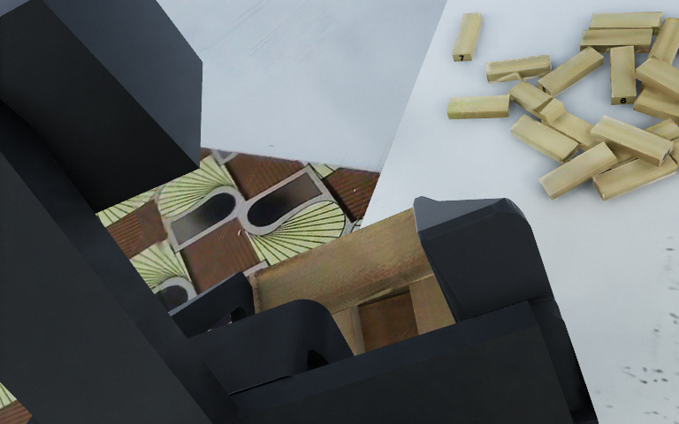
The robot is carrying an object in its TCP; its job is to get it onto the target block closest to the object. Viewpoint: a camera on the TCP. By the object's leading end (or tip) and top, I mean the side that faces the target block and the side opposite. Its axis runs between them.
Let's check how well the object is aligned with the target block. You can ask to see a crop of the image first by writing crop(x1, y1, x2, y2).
crop(220, 100, 520, 400)
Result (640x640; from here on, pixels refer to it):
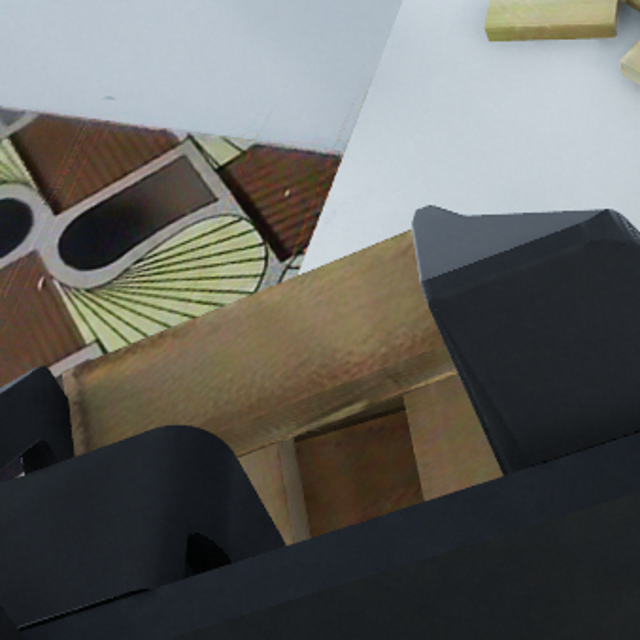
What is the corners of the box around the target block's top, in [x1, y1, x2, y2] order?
[293, 405, 440, 543]
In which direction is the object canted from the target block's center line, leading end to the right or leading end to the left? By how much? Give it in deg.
0 degrees
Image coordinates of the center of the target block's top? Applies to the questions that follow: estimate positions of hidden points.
(364, 473)
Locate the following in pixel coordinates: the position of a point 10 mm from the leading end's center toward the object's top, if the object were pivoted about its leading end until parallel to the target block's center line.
(256, 359)
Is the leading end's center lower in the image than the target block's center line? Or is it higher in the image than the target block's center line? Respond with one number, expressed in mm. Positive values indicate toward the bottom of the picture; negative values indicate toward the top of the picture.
-2
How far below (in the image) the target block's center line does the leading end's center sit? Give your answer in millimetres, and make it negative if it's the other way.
-2
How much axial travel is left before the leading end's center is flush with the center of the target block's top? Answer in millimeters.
46 mm
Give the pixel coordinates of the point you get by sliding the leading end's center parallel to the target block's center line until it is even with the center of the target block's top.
(355, 464)
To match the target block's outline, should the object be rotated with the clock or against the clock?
with
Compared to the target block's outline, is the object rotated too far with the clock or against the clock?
against
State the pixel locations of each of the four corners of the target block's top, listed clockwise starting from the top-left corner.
(293, 440), (416, 405), (440, 509), (311, 543)
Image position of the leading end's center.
(277, 381)
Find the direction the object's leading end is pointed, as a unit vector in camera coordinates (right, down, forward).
[0.37, 0.47, 0.80]
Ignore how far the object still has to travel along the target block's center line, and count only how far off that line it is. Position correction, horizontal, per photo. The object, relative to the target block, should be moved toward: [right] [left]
Right
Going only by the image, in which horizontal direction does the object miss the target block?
Leftward
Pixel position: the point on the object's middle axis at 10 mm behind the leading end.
(256, 359)
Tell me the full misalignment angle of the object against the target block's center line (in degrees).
0 degrees
